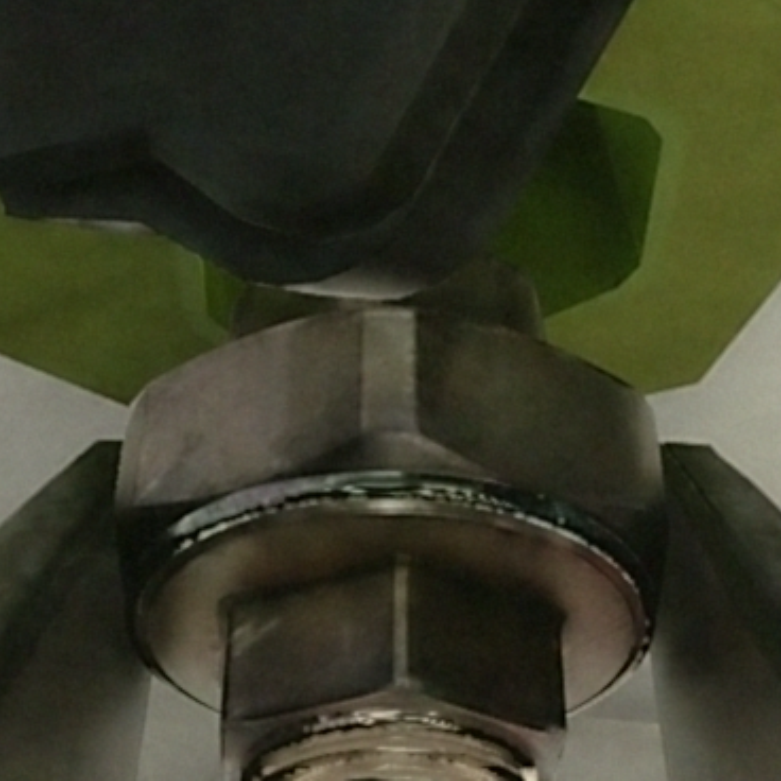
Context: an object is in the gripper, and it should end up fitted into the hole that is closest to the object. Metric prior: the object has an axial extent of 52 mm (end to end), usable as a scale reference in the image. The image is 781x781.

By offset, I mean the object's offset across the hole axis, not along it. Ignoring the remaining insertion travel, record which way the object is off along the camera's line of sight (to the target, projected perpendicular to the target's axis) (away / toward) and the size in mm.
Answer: Toward, 0.8 mm
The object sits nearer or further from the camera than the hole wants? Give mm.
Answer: Nearer, 0.8 mm.
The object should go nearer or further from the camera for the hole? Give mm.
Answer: Further, 0.8 mm.
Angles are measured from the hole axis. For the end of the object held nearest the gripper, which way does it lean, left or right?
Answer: left
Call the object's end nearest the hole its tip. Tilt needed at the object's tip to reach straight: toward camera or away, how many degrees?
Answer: Toward, 5°
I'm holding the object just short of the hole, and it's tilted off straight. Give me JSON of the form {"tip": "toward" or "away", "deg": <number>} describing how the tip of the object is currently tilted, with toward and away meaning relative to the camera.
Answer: {"tip": "away", "deg": 5}
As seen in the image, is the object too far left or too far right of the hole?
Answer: Too far left
